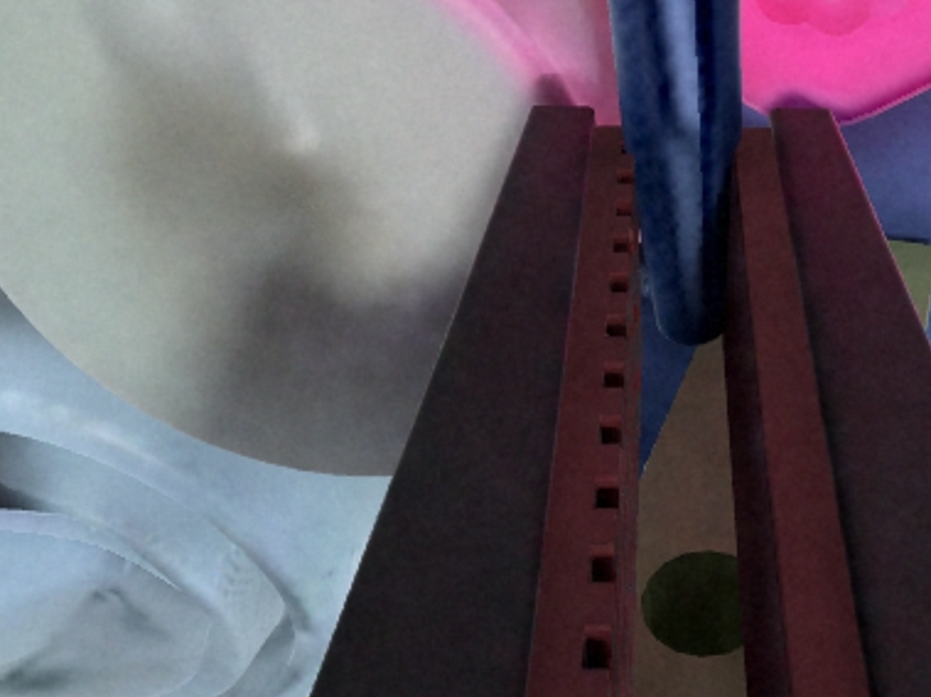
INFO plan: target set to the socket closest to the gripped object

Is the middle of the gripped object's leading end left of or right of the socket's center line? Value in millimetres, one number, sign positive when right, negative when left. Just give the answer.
0
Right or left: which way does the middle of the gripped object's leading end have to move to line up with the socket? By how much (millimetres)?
0 mm
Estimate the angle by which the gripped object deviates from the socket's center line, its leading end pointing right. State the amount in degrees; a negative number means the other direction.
1
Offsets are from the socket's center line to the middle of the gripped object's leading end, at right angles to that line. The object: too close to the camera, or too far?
Too far
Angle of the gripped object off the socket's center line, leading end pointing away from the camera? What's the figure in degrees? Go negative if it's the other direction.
8
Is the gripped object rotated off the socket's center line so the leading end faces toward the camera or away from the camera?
Away
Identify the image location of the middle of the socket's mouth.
[705, 601]
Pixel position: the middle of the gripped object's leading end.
[693, 326]
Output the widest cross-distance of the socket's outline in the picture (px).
128
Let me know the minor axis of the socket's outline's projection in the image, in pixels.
105
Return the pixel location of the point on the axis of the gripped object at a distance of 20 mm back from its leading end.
[681, 133]
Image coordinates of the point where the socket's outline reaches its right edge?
[770, 599]
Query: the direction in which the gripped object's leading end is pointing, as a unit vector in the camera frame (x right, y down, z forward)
[0.02, 0.68, 0.73]
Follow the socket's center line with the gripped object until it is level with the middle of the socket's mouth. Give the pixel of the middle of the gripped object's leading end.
[700, 567]
